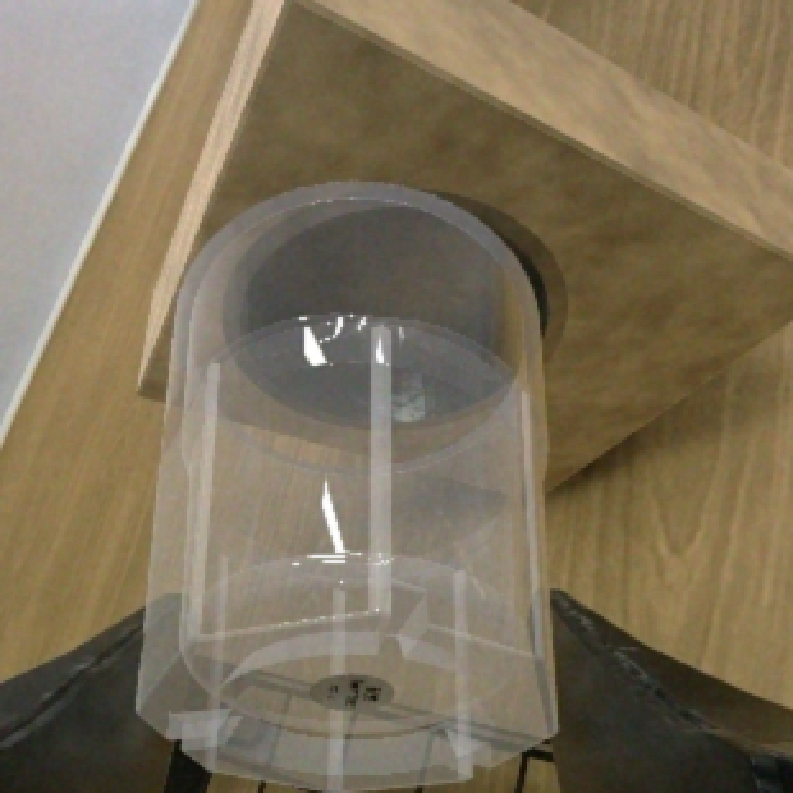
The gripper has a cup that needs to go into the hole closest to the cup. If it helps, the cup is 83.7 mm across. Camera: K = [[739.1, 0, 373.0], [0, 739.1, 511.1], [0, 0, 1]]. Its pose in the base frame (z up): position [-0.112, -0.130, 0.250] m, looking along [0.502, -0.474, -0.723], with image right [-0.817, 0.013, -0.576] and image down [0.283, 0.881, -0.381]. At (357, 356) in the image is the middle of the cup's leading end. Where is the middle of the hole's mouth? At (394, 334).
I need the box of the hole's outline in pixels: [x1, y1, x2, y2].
[240, 207, 547, 421]
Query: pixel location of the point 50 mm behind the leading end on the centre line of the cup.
(355, 524)
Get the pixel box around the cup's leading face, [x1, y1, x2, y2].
[174, 181, 539, 475]
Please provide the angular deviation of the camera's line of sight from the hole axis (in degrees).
48 degrees
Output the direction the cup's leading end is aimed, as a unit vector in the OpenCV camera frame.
[0.00, -0.78, 0.63]
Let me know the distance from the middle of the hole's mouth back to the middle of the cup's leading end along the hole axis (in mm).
28.7 mm
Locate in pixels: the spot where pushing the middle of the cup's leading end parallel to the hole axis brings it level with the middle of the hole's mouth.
(357, 267)
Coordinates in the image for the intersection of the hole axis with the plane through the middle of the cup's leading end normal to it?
(397, 417)
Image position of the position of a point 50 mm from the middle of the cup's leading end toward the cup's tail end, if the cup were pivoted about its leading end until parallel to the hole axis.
(358, 549)
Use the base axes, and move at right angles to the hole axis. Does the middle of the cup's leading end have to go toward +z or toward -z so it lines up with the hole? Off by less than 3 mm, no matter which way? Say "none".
-z
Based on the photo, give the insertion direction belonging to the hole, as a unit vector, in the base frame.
[0.00, -1.00, 0.00]
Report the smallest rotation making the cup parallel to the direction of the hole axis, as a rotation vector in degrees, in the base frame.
[-9, 0, -6]
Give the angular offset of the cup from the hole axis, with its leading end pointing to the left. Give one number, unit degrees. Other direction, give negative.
0
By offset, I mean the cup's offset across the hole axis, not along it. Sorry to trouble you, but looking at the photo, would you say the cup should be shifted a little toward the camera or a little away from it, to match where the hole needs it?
away
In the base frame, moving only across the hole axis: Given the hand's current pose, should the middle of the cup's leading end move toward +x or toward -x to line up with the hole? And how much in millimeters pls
+x, 6.2 mm
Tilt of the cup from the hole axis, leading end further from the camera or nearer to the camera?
Further
